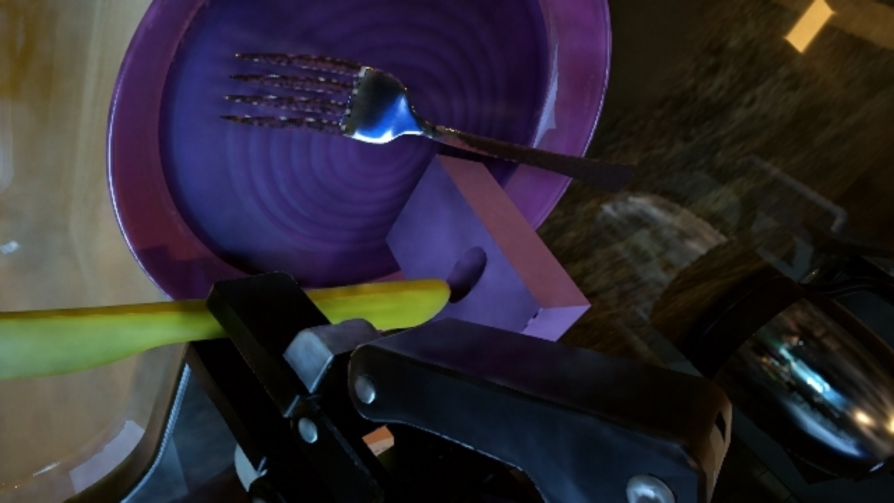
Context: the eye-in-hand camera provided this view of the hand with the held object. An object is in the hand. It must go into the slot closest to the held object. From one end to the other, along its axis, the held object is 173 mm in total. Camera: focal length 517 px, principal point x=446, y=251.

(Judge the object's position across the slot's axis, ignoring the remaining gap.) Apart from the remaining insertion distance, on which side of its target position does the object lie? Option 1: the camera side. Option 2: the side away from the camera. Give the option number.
2
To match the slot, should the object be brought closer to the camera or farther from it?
Closer
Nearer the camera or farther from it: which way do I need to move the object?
Nearer the camera.
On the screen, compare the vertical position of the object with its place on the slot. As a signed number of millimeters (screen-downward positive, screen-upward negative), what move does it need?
-10 mm
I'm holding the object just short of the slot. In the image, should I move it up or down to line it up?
up
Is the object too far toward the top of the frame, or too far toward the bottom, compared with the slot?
Too far toward the bottom
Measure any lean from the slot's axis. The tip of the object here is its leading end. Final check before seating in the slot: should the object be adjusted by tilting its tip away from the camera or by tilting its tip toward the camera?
It should be adjusted by tilting its tip 6° toward the camera.
